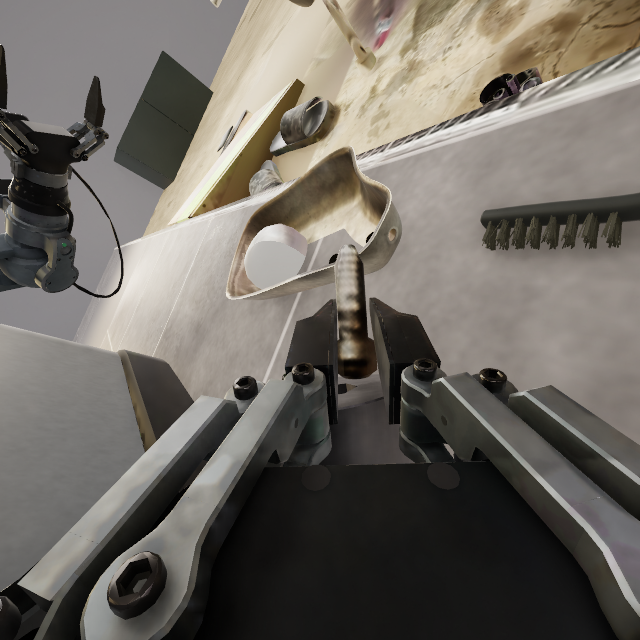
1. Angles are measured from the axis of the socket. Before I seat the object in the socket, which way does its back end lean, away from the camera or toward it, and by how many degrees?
Toward the camera, by 5 degrees.

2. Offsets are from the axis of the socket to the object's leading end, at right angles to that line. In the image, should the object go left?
Yes

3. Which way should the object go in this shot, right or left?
It should go left.

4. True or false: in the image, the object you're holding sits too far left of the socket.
False

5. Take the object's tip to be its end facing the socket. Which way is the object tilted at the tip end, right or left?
Left

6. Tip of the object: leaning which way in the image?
Left

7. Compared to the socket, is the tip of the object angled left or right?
Left.
